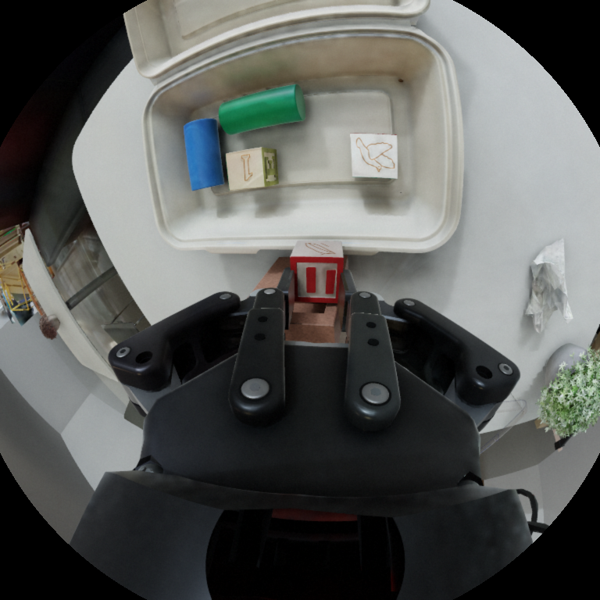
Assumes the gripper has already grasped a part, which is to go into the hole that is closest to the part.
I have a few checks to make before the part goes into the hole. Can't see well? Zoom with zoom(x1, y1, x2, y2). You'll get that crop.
zoom(240, 190, 400, 350)
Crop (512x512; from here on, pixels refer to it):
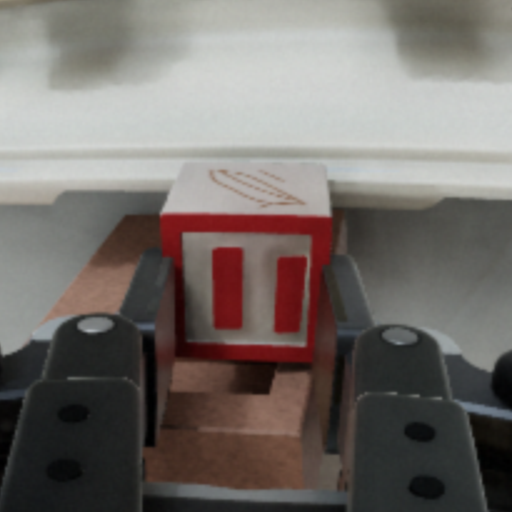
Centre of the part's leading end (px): [250, 321]
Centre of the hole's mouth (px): [201, 341]
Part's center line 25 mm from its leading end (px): [250, 208]
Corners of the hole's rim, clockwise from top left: [148, 299], [295, 300], [269, 394], [96, 387]
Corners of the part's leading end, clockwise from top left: [188, 286], [320, 290], [324, 363], [168, 357]
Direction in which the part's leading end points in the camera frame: [0.04, 0.85, 0.53]
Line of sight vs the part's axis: 60 degrees
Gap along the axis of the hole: 4 mm
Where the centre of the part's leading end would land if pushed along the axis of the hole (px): [252, 336]
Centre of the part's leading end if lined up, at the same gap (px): [199, 326]

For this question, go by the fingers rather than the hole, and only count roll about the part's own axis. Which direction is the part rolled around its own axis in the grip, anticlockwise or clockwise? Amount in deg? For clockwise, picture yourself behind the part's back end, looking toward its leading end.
Clockwise, 3 degrees

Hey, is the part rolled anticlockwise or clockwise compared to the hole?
Anticlockwise

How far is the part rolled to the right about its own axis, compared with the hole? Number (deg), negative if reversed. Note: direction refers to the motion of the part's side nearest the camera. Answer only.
8

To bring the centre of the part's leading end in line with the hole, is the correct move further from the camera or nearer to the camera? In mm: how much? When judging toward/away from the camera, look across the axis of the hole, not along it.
Further, 1 mm

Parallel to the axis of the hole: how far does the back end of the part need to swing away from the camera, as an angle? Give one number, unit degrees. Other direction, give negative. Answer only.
-1

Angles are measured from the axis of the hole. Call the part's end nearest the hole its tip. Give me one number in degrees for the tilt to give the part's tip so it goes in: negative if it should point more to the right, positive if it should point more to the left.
-6°
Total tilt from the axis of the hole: 6 degrees
